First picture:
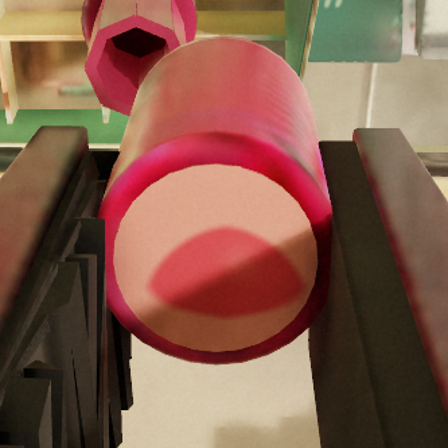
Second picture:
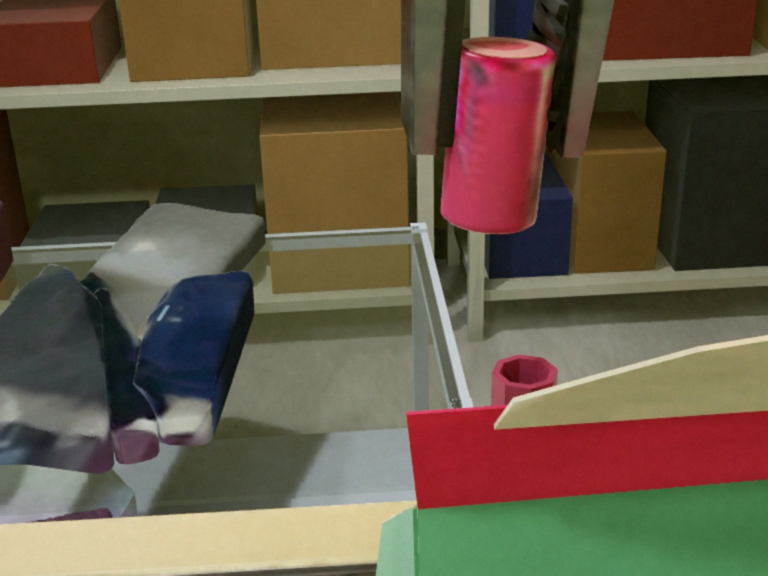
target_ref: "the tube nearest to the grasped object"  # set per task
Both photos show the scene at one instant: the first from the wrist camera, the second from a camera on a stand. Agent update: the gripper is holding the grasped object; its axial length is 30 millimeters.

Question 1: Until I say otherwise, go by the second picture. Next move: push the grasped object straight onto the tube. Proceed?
Not yet. Swing the grasped object's back end 4 degrees to the left, pivoting on its leading end. Move the grasped object 7.6 mm to the right and 4.5 mm away from the viewer. Then slide it straight on.
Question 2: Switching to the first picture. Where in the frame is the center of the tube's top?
(137, 68)
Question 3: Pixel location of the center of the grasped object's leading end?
(222, 127)
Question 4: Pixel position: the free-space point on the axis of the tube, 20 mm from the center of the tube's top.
(135, 114)
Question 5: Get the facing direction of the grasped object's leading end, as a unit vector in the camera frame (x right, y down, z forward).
[0.01, -0.47, 0.88]
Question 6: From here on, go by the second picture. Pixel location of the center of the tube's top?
(524, 371)
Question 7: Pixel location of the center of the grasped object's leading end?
(488, 216)
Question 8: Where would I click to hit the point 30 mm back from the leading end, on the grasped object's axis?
(504, 47)
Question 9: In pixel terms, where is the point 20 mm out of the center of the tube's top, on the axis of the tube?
(528, 279)
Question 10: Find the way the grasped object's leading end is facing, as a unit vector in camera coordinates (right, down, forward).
[-0.05, 0.89, 0.44]
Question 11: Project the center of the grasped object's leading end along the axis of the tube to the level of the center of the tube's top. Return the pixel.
(484, 381)
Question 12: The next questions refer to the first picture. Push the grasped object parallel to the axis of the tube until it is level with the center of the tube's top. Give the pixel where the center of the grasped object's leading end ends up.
(205, 43)
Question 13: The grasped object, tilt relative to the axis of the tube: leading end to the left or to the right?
right
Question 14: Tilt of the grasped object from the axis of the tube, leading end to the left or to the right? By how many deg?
right, 4 degrees
